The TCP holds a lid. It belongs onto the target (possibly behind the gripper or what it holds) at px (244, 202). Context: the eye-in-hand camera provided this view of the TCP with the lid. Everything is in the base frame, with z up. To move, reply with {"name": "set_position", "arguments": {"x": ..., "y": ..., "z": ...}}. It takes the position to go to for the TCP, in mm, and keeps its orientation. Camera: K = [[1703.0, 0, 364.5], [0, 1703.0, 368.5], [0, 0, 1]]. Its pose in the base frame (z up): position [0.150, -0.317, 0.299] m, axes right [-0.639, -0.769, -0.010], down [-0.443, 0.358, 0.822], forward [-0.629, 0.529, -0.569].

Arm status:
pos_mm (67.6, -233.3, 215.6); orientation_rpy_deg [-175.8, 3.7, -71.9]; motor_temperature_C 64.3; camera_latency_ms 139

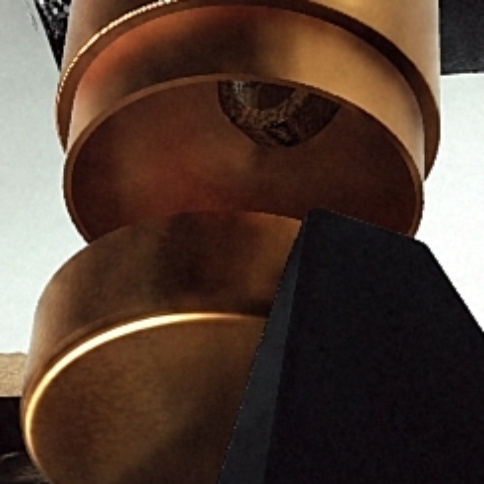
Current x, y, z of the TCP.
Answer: (67.6, -233.3, 215.6)
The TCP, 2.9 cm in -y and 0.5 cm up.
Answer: {"name": "set_position", "arguments": {"x": 67.6, "y": -262.3, "z": 220.6}}
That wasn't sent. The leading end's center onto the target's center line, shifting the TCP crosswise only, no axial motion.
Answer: {"name": "set_position", "arguments": {"x": 72.2, "y": -238.1, "z": 215.6}}
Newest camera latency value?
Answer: 139 ms
